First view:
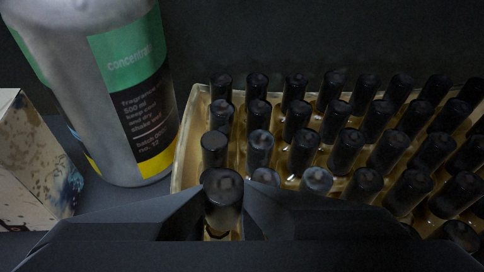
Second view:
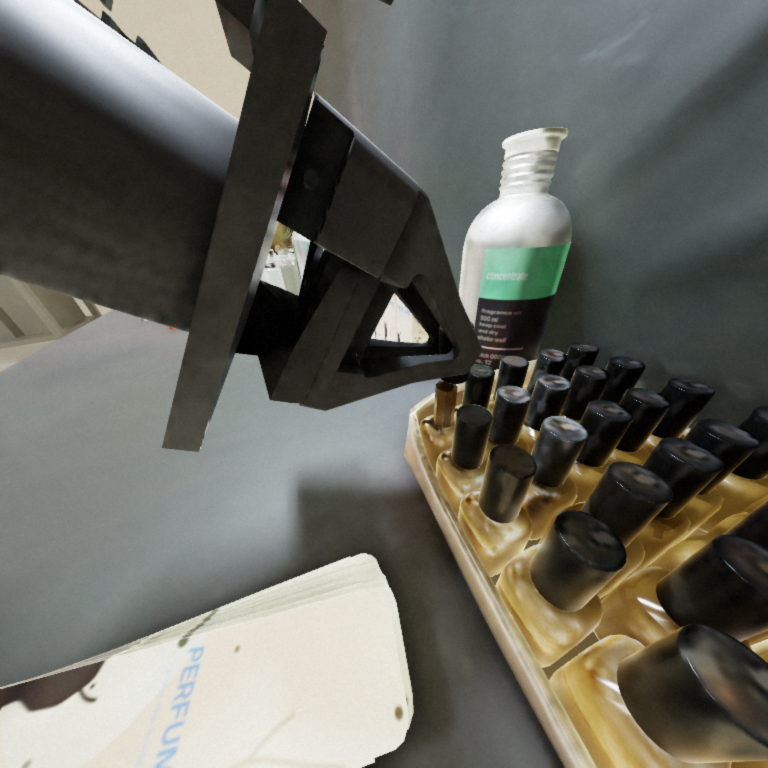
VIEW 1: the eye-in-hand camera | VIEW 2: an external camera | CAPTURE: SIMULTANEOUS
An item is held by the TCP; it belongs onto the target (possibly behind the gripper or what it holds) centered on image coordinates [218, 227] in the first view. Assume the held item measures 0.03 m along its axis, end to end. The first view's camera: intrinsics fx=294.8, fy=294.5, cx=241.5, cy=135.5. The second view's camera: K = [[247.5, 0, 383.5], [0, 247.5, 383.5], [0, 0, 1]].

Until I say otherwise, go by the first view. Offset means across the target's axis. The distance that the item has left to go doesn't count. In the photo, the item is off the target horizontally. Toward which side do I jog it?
The left side
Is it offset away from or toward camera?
Away
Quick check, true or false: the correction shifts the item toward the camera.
True
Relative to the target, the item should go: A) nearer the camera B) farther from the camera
A
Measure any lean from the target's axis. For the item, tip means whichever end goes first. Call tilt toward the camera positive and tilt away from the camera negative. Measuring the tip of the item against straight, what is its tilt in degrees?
-5°
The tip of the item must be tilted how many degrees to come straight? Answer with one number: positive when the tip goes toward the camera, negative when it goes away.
+5°
